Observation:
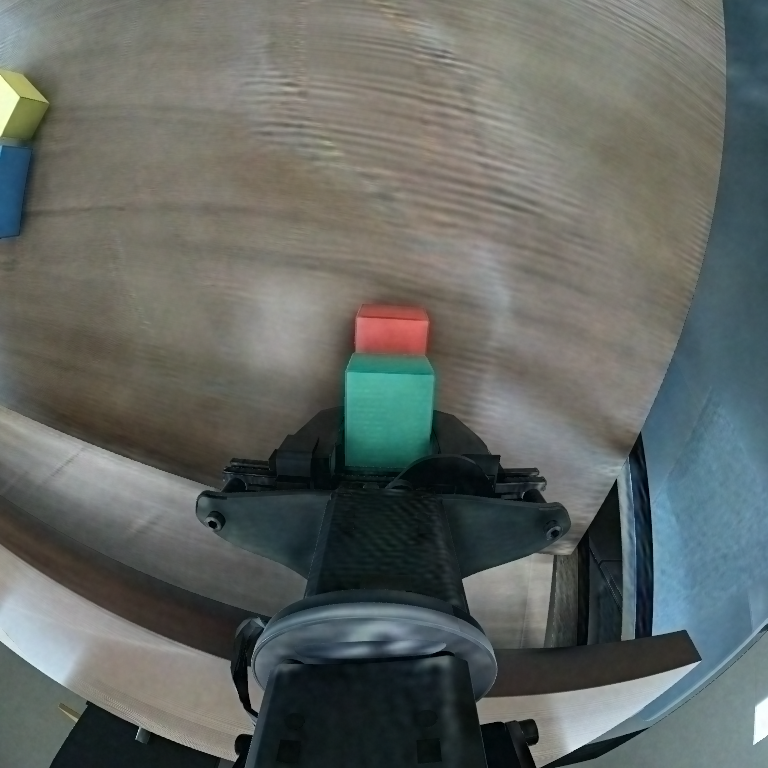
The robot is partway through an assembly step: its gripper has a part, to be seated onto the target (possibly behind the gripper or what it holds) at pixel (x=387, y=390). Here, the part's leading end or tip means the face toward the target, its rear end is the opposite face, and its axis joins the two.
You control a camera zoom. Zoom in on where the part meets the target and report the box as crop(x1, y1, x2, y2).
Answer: crop(230, 290, 570, 630)
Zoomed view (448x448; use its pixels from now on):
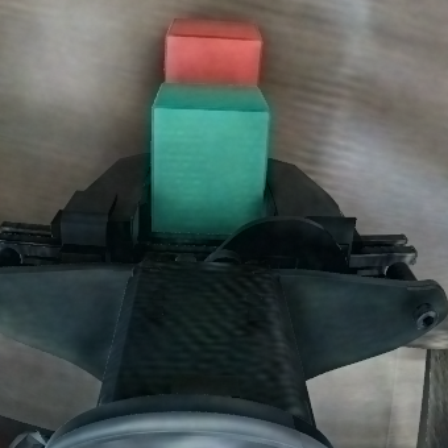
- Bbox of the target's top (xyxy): [158, 32, 264, 218]
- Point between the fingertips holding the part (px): [206, 188]
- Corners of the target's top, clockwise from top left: [164, 32], [264, 39], [245, 218], [158, 212]
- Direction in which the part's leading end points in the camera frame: [0.01, -0.29, 0.96]
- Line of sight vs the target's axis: 22.1 degrees
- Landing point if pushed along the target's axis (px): [206, 170]
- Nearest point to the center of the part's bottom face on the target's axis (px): [207, 138]
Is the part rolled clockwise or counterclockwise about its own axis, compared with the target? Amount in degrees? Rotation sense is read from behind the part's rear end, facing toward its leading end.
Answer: 1.7 degrees counterclockwise
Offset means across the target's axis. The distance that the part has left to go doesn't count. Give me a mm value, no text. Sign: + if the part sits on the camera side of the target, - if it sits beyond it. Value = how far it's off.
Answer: -13.2
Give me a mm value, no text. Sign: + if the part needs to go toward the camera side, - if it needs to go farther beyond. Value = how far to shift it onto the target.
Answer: 13.2
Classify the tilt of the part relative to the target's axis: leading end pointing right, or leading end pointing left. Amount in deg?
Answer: 1.0 degrees left
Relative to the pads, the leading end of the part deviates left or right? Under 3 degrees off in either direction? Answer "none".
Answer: none
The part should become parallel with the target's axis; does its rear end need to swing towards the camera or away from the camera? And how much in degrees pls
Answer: 4.5 degrees away
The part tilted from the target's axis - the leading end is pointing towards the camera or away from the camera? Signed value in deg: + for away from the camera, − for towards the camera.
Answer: 4.5
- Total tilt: 4.6 degrees
